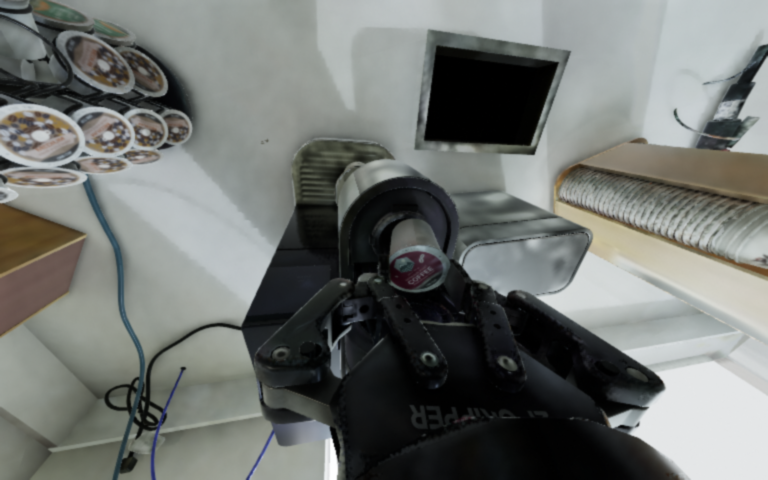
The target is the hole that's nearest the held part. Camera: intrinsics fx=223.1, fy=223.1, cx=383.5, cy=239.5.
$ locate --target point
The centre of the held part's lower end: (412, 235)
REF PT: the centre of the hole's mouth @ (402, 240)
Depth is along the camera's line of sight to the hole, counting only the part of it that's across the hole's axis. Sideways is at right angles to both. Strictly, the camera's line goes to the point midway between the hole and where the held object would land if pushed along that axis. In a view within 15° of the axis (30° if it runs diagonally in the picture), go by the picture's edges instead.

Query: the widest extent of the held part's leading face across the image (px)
41
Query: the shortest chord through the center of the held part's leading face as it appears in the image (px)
33
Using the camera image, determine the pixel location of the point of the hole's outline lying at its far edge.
(413, 257)
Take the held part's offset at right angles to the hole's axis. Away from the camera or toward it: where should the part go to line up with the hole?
Away from it
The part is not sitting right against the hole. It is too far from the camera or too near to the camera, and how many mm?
Too near to the camera, by 3.6 mm.
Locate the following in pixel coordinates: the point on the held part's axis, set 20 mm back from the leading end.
(414, 249)
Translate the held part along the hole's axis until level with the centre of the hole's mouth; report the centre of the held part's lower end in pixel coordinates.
(410, 232)
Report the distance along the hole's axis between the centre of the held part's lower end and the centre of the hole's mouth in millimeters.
5.7 mm
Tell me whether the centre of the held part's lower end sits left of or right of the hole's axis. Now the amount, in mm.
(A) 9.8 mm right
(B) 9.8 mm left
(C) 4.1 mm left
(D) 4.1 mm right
A
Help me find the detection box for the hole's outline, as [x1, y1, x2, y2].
[379, 218, 426, 260]
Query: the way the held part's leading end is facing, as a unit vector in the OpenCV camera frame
[0.02, -0.61, 0.79]
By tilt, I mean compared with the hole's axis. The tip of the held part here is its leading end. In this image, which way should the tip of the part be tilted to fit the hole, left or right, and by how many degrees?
Left, 14 degrees
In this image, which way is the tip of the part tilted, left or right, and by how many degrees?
Right, 14 degrees
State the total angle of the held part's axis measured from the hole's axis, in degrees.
15
